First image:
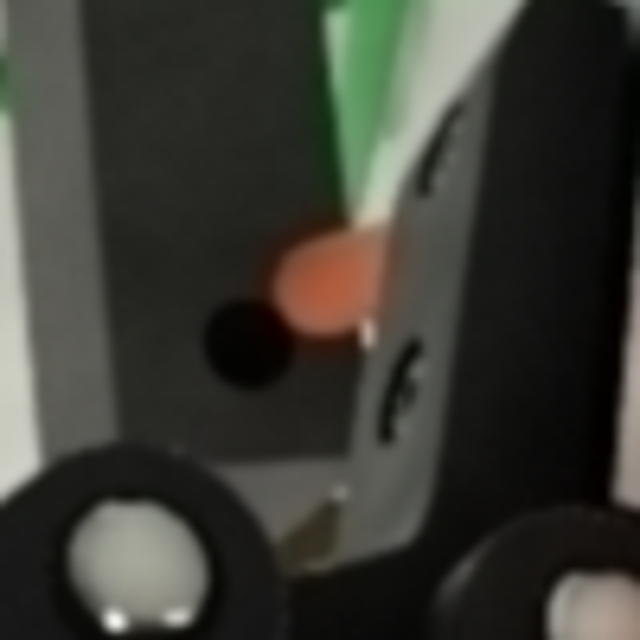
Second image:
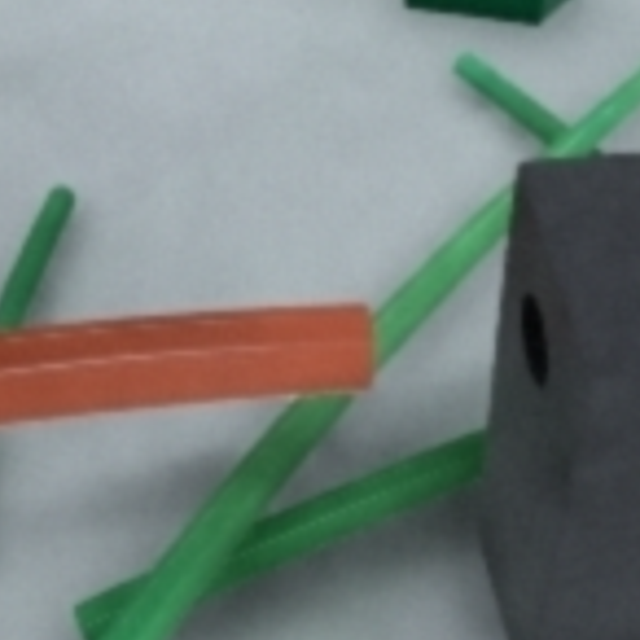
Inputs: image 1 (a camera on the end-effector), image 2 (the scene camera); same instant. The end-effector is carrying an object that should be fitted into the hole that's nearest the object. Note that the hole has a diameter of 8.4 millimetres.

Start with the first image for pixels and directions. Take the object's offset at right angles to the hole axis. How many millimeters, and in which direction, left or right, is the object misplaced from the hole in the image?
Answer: 2.8 mm, right
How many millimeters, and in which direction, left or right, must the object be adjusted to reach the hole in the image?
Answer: 2.8 mm, left
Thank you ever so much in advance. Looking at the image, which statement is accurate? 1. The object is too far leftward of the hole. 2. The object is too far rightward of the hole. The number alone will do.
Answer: 2
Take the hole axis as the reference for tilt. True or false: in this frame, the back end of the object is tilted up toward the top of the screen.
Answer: False
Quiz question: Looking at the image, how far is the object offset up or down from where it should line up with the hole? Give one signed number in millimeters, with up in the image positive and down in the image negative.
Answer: +1.5 mm
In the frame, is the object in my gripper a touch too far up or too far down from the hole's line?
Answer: up
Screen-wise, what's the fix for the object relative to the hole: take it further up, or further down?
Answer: Take it further down on the screen.
